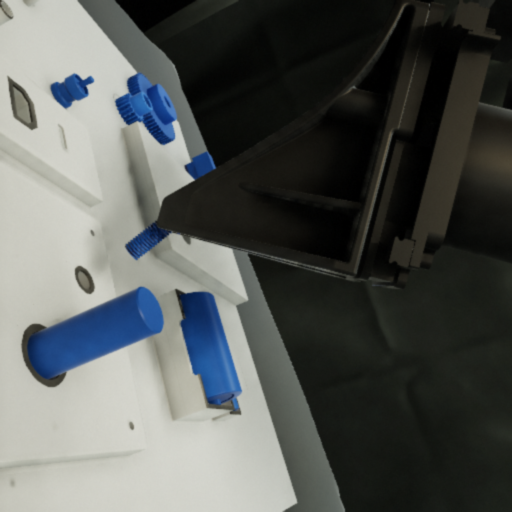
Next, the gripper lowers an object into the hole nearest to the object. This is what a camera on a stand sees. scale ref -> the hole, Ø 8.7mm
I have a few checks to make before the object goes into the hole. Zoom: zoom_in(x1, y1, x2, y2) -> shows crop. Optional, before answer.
zoom_in(40, 180, 180, 320)
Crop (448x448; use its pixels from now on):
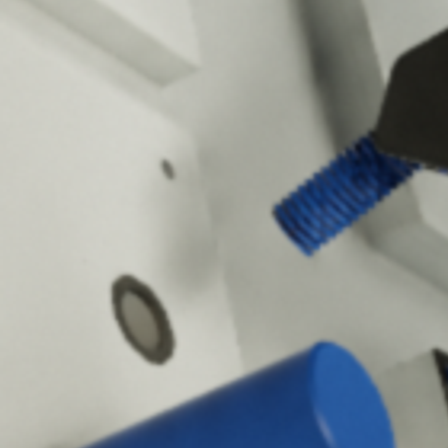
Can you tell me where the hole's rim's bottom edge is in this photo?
[158, 350]
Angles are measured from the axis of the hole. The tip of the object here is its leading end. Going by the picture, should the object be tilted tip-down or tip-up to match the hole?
tip-up
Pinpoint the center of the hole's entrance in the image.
[143, 319]
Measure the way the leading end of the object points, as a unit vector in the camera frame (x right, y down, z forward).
[-0.79, 0.62, 0.01]
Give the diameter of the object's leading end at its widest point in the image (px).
65 px
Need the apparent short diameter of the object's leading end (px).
13 px
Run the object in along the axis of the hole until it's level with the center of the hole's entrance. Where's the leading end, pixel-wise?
[136, 302]
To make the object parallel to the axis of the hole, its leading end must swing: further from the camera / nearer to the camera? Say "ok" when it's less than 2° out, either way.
further
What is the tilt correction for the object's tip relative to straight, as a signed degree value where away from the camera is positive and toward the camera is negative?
+11°
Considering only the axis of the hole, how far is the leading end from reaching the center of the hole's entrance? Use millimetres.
23.7 mm
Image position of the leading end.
[291, 231]
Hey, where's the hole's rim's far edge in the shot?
[158, 312]
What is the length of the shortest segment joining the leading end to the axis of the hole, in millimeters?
2.5 mm
